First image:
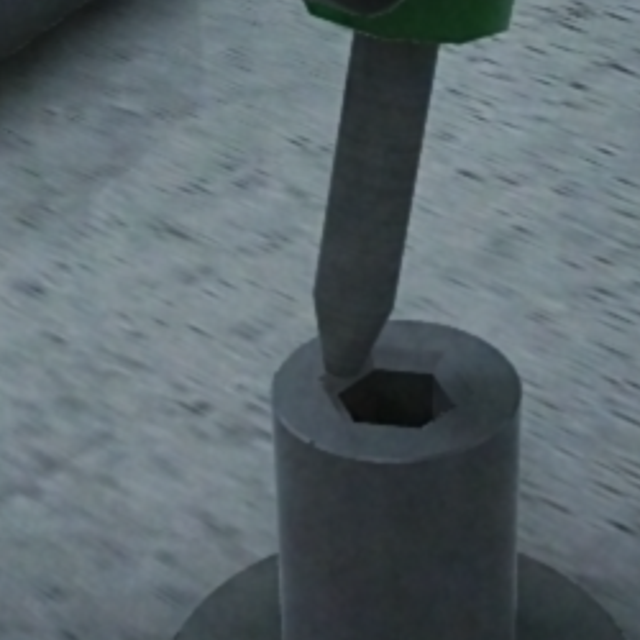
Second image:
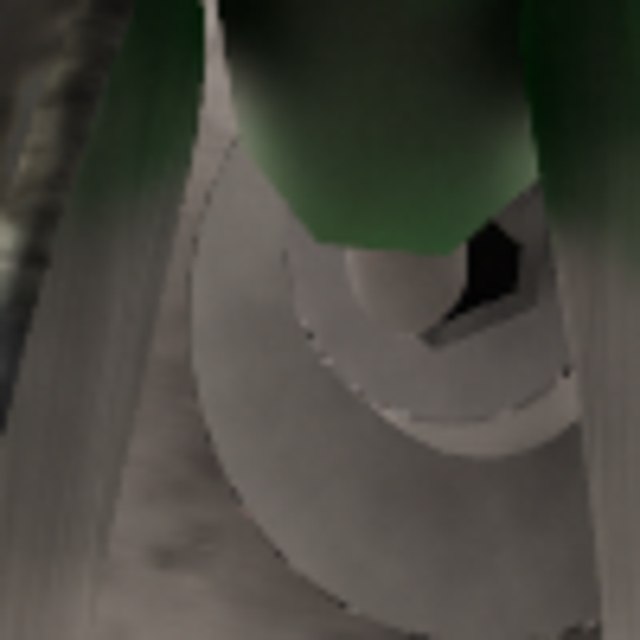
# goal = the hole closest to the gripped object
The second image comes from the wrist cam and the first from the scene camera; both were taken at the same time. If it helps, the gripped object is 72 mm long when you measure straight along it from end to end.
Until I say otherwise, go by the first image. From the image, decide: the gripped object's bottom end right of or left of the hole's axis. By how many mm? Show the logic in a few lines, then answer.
Lower end at x=341, y=372, hole at x=395, y=386
Gap along the axis ≈ 3.5 mm
Pushed straight in, it lands at x=342, y=405
Its miss has a component of 53.5 px left
Scale that way ≈ 11.51 px/mm
Offset = 53.5 / 11.51 = 4.6 mm
=> Left, 4.6 mm
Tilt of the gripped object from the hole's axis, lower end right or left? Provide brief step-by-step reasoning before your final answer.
Lower end at x=341, y=372
30 mm back along its center line: x=396, y=36
If it were straight, that would be at x=332, y=55
The difference has a component of 64.9 px right
At about 12.71 px/mm, that's 64.9 / 12.71 = 5.1 mm
Its top leans asin(5.1 / 30) = 10° that way, so its lower end points left
=> Left
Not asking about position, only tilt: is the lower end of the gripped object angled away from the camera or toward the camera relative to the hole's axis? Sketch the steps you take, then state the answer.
If it were straight, the gripped object would be seen about 56° from end-on
It's seen about 65° from end-on
Its top leans 65 - 56 = 9° away from the camera, so its lower end points toward the camera
=> Toward
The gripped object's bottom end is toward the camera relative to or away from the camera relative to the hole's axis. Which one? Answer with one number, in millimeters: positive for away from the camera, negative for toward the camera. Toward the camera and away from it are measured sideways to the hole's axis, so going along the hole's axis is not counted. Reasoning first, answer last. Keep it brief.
Lower end at x=341, y=372, hole at x=395, y=386
Gap along the axis ≈ 3.5 mm
Pushed straight in, it lands at x=342, y=405
Its miss has a component of 18.5 px toward the camera
Scale that way ≈ 6.53 px/mm
Offset = 18.5 / 6.53 = 2.8 mm
=> -2.8
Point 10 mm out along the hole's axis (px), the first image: x=394, y=289
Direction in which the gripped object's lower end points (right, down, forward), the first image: [-0.11, 0.89, 0.44]
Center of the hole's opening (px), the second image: x=452, y=233
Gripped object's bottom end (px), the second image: x=409, y=310
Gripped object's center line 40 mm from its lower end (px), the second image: x=396, y=29
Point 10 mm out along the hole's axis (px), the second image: x=441, y=210
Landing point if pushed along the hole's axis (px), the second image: x=414, y=316
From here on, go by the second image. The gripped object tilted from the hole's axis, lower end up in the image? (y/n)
No
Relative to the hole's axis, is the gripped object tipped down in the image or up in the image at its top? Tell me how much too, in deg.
Up, 13 deg
